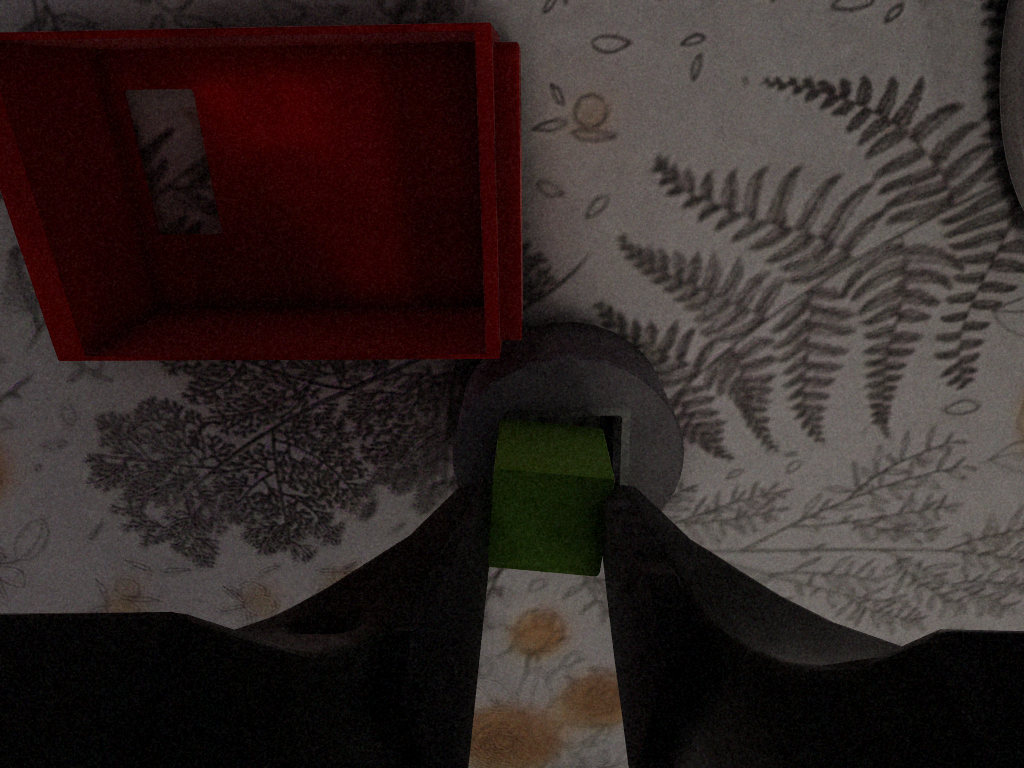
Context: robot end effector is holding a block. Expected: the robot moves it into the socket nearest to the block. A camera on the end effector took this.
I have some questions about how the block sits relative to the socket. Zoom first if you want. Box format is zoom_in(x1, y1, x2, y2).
zoom_in(380, 330, 680, 630)
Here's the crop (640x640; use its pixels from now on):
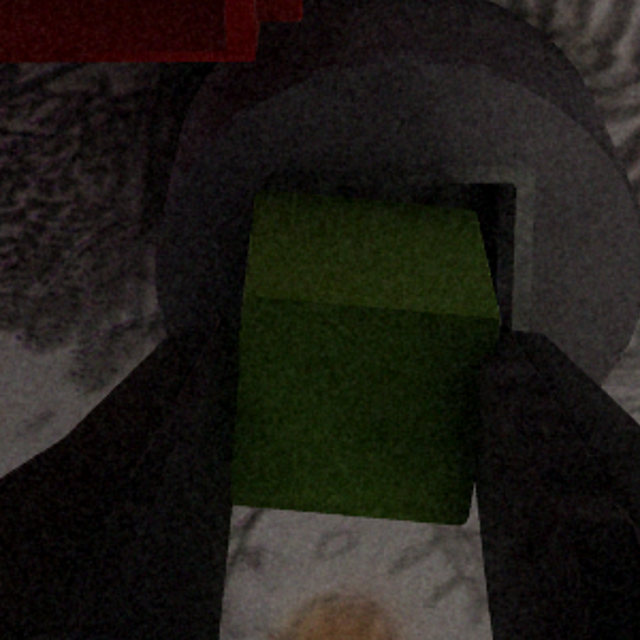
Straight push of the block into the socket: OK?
No. Tilt the block's tail end 3.7° to the far side, pivoting on its leading end. Twist it 7.3° counterclockwise, as seen from its tail end. Shift the block 5.3 mm right. Then slide it straight in.
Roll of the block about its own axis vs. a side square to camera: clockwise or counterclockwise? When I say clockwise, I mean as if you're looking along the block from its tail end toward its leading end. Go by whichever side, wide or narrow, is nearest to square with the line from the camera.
Clockwise
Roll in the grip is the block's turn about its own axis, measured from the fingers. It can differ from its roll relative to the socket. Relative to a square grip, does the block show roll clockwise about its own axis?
Yes
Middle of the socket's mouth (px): (400, 284)
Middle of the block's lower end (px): (355, 293)
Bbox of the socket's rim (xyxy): [283, 182, 516, 379]
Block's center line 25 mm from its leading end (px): (359, 416)
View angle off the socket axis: 32.3°
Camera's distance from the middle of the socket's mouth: 16.2 cm
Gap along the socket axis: 1.6 mm
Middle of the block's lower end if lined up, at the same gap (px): (401, 291)
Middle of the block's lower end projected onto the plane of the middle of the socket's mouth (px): (354, 286)
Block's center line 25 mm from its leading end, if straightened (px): (361, 429)
